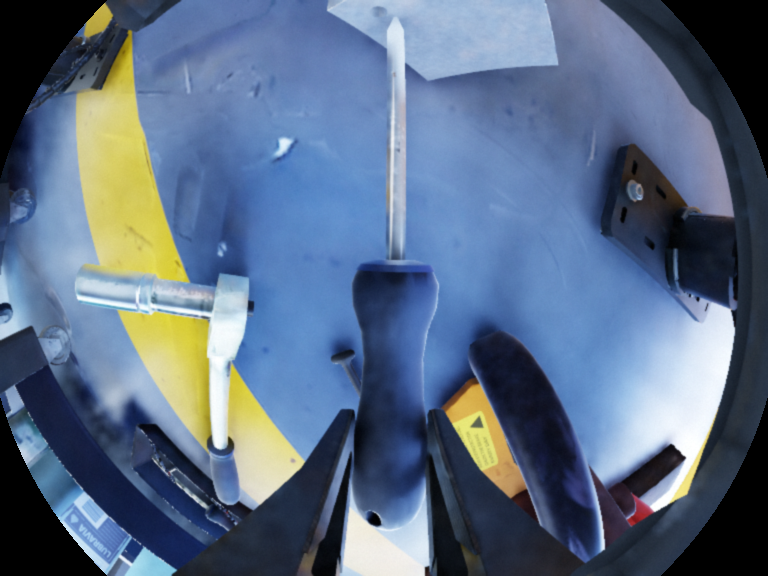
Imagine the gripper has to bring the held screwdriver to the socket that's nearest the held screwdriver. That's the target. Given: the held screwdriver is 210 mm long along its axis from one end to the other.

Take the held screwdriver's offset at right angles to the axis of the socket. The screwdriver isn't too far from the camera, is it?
Yes, it is.
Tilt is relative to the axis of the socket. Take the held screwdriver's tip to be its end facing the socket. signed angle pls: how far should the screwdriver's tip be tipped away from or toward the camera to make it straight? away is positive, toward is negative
-6°
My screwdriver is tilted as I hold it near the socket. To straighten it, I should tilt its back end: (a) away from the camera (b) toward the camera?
a
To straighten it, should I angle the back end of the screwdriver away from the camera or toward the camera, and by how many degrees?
Away from the camera, 6 degrees
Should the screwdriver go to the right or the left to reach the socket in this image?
The left
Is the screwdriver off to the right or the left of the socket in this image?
The right
